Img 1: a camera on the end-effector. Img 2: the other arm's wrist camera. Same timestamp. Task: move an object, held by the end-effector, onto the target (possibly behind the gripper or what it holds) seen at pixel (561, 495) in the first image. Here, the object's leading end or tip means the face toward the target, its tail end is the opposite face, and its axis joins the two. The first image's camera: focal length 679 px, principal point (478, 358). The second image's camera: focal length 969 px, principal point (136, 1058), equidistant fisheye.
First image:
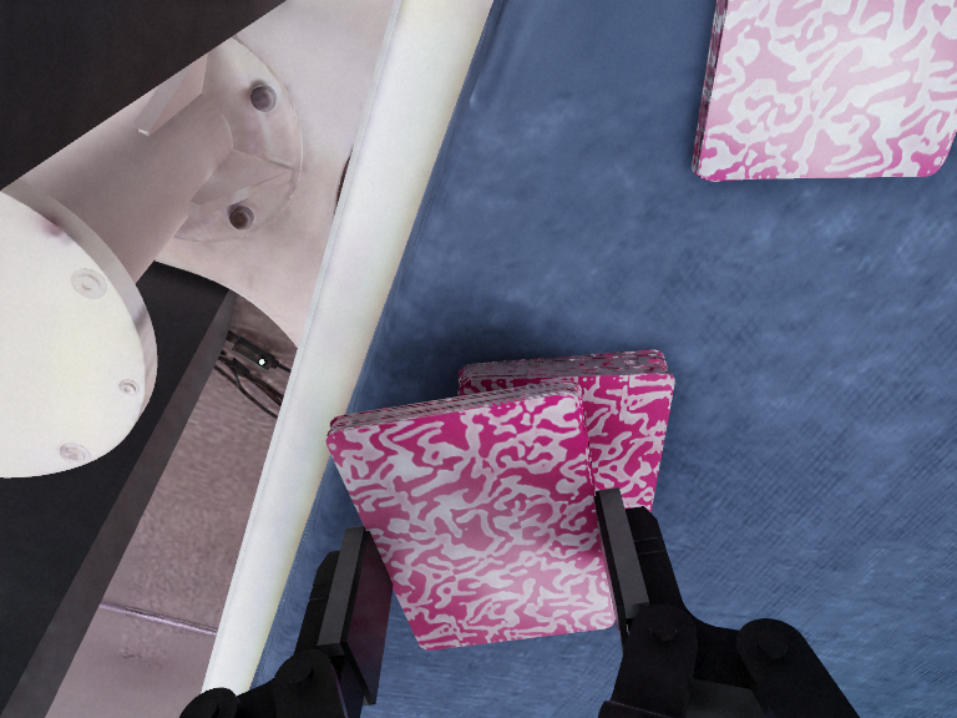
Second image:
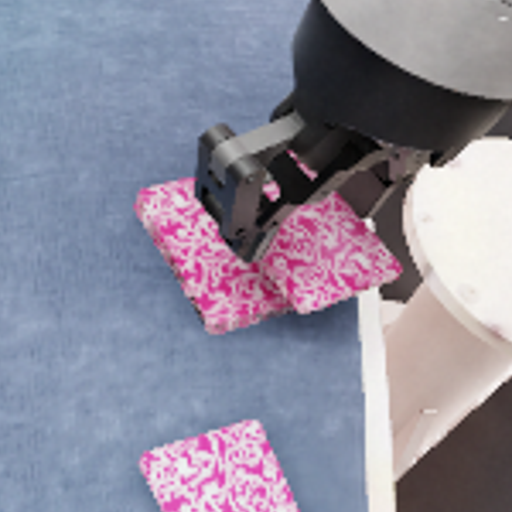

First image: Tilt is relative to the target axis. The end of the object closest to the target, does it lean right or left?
It leans right.

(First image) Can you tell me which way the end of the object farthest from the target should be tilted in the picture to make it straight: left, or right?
Right

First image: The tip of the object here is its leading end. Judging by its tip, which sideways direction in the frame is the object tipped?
Right

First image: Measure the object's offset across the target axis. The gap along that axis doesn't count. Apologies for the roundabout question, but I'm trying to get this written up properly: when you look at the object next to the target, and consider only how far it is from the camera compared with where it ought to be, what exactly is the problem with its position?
It's too close to the camera

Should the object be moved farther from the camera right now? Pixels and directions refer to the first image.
Yes

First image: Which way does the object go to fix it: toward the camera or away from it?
Away from the camera, 17.2 mm.

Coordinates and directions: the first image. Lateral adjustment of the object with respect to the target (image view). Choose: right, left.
Right

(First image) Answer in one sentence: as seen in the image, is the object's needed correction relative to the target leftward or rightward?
Its needed correction is rightward.

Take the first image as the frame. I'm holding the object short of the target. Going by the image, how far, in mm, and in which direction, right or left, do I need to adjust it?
21.6 mm, right

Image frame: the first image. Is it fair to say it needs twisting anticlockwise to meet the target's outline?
No

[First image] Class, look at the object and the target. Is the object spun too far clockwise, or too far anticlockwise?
anticlockwise
